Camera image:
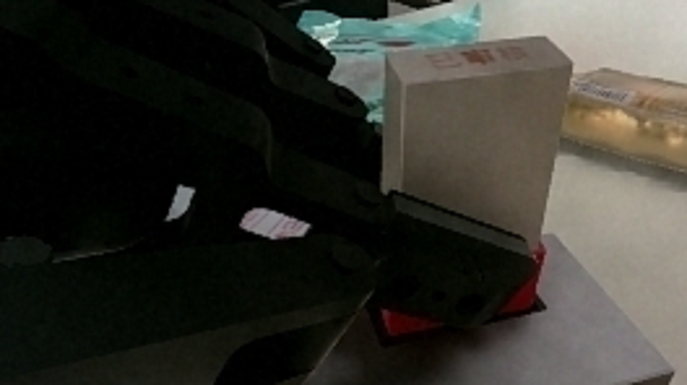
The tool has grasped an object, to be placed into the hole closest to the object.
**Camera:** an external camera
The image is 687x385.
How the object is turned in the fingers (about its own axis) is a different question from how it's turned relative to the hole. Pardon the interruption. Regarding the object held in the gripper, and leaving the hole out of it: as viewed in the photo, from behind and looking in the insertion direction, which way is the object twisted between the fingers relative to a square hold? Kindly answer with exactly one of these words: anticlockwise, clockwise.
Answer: anticlockwise
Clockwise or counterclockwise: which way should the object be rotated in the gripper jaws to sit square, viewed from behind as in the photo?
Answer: Clockwise
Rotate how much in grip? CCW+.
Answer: -5°
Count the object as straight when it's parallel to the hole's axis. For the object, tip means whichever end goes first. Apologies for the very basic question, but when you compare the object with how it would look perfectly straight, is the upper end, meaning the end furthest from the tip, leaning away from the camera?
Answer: No
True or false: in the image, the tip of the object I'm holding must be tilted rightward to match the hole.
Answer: True
